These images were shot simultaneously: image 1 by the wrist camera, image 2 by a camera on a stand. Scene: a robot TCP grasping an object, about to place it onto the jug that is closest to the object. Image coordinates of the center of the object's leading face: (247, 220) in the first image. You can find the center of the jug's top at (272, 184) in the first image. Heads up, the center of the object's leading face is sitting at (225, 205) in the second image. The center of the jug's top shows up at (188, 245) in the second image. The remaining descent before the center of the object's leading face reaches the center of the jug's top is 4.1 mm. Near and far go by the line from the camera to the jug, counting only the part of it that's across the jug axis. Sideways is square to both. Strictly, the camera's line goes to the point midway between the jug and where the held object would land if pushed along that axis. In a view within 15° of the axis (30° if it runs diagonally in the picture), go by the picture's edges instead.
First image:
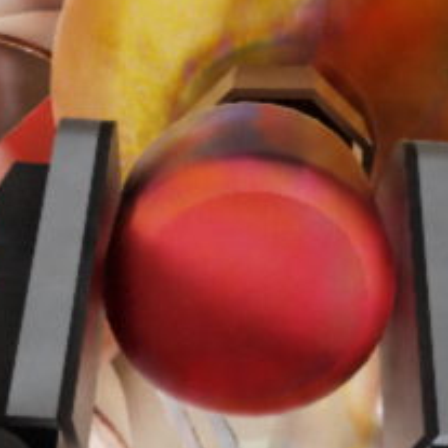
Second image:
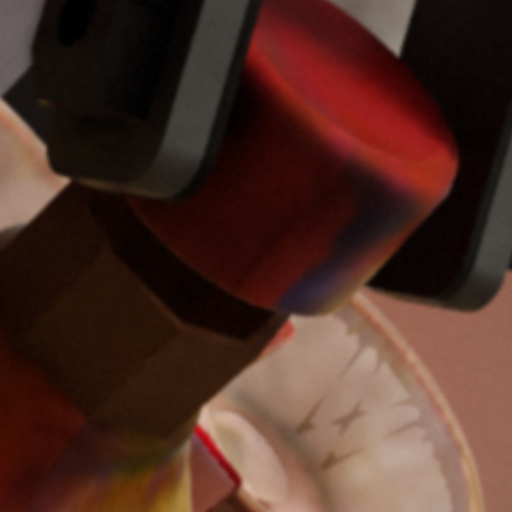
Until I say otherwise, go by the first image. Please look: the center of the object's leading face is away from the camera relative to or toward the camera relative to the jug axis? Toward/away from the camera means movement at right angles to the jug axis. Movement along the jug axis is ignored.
away
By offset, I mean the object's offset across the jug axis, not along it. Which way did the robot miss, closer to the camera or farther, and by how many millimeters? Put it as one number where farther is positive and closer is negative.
+4.2 mm
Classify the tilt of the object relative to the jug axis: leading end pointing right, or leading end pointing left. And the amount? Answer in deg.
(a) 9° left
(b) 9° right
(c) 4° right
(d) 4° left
d
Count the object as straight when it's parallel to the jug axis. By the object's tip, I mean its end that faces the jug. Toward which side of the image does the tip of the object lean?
Left
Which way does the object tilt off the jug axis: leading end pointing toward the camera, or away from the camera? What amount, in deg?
4° toward
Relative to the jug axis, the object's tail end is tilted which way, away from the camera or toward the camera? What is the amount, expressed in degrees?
4° away
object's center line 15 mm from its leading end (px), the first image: (250, 271)
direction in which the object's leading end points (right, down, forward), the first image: [-0.06, -0.29, 0.96]
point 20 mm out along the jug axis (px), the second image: (305, 134)
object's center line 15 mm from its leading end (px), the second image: (302, 112)
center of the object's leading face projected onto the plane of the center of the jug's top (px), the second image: (202, 227)
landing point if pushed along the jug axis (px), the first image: (247, 210)
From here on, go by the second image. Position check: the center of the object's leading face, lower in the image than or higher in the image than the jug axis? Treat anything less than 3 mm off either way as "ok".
ok
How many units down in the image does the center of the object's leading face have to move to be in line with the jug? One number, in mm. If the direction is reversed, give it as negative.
0.4
